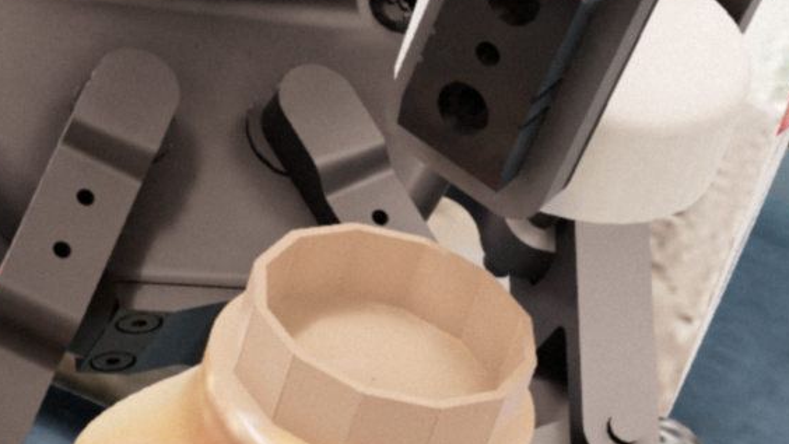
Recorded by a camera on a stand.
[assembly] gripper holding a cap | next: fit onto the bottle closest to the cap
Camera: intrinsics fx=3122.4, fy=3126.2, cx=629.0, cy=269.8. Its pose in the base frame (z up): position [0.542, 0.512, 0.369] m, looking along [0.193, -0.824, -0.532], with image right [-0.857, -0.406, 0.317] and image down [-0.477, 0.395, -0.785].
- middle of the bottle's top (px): (396, 311)
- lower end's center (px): (556, 118)
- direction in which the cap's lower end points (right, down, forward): [-0.30, 0.76, 0.58]
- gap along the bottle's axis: 19.7 mm
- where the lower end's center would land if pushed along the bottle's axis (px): (508, 246)
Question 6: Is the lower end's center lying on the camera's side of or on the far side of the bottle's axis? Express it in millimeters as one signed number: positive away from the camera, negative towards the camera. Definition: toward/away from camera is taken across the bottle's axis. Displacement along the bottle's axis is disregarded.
22.0
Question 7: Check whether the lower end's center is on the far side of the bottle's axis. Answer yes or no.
yes
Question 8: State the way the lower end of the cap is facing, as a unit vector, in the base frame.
[0.01, -0.05, -1.00]
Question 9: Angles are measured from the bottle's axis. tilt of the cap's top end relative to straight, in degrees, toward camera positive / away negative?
+3°
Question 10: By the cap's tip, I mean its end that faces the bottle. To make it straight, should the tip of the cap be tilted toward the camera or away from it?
The tip should be tilted 3° toward the camera.
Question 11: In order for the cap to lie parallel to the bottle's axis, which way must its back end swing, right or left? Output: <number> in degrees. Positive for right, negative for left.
0
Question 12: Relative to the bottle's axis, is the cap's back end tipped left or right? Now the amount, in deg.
0°
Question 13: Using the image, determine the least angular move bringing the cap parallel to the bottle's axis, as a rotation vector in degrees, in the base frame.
[3, 1, 0]
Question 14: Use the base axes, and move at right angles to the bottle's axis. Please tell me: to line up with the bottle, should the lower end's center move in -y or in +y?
+y
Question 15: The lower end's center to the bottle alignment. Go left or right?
left
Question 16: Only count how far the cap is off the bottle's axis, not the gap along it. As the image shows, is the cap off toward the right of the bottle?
Yes
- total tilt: 3°
